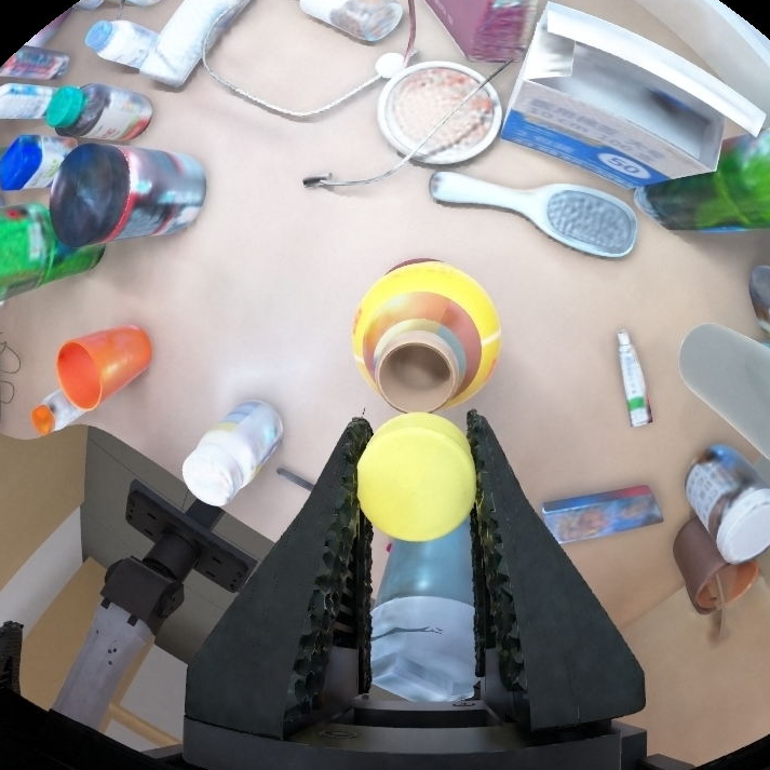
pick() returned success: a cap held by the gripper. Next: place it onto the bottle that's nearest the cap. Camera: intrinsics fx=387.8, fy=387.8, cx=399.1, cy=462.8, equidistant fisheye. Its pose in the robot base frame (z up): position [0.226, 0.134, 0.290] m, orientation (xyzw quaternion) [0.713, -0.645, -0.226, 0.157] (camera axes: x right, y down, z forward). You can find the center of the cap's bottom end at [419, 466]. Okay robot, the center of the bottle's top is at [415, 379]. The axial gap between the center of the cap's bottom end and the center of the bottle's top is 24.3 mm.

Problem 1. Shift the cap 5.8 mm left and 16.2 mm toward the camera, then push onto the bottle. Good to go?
Not yet. Swing the cap's rear end 12 deg away from the camera, pivoting on its leading end. Then make that move, and slide it straight on.
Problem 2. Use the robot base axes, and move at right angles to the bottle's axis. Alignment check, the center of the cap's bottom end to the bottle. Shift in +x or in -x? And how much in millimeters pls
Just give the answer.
16.6 mm +x
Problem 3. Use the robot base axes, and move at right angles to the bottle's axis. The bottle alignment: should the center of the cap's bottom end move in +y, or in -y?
+y
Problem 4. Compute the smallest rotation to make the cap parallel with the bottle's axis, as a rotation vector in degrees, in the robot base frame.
[0, -13, 0]
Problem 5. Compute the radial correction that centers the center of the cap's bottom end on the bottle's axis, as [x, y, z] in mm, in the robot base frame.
[16.6, 4.5, 0.0]
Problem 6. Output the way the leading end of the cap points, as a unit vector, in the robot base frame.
[-0.22, -0.01, -0.98]
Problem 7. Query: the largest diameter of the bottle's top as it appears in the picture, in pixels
80
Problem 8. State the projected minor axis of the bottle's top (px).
74
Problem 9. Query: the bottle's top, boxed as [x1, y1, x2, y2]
[376, 340, 455, 415]
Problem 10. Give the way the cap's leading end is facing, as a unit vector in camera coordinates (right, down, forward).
[0.11, -0.32, 0.94]
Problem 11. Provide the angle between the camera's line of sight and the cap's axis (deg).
19
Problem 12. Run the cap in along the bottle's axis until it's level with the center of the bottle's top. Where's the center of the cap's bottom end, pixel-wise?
[424, 428]
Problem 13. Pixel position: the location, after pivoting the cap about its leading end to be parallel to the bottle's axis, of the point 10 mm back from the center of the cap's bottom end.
[416, 486]
